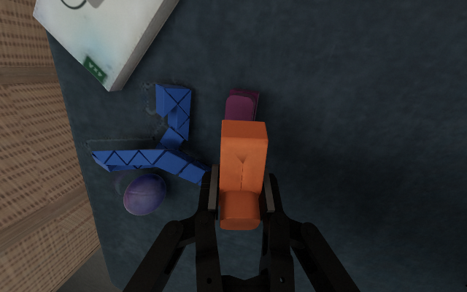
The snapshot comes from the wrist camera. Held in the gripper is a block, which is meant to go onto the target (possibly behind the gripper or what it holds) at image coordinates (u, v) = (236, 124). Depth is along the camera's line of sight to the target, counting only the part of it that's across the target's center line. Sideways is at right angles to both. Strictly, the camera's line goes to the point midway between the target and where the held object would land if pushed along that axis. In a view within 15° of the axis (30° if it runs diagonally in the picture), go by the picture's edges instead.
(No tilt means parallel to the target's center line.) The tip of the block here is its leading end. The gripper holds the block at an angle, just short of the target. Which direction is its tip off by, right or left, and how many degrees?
Left, 21 degrees
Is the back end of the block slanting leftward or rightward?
It slants rightward.
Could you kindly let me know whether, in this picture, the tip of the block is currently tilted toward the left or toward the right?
The tip is tilted toward the left.
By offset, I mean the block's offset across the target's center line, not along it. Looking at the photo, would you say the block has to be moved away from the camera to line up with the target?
No
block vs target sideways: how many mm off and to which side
12.7 mm, right
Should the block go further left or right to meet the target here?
left
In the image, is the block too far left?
No
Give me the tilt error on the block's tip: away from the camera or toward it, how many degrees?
Toward the camera, 18°
